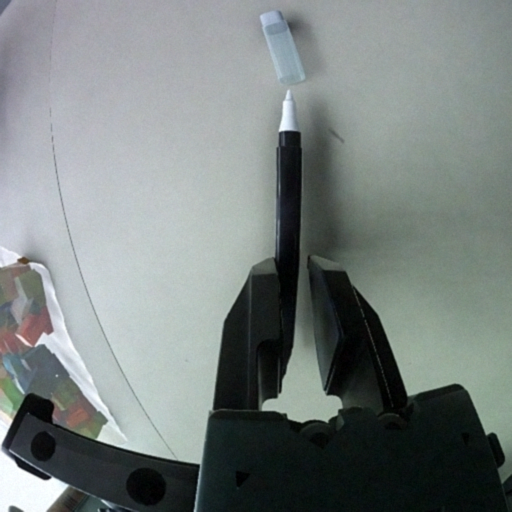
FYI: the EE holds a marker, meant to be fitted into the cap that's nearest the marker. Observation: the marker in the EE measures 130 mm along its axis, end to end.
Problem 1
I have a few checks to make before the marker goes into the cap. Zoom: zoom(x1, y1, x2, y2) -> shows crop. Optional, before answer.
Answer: zoom(230, 40, 340, 150)
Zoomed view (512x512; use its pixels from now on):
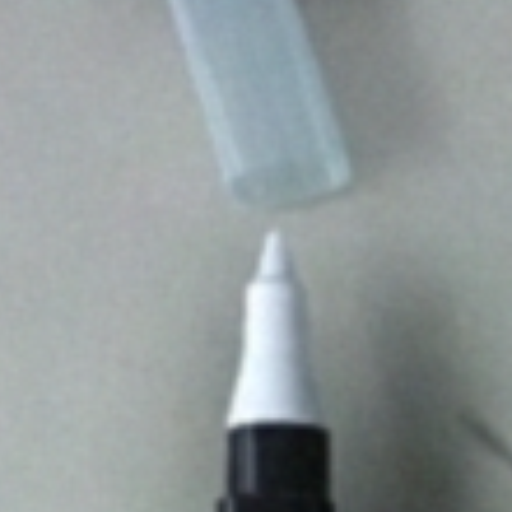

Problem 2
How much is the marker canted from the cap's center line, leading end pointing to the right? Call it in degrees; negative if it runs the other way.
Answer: 14

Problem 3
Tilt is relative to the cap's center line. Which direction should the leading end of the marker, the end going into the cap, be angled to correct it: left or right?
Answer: left

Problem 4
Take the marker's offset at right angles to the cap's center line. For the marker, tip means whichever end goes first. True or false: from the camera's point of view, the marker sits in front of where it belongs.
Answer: True

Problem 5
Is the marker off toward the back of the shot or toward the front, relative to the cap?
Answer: Toward the front

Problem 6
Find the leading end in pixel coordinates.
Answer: (276, 230)

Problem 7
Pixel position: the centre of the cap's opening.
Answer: (291, 182)

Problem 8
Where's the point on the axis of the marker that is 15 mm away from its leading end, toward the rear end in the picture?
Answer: (278, 401)

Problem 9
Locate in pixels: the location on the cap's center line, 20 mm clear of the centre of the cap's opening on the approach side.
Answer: (351, 394)

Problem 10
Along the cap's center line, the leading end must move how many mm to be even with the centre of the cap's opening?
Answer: 5.6 mm

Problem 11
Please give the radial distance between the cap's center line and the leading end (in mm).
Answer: 5.0
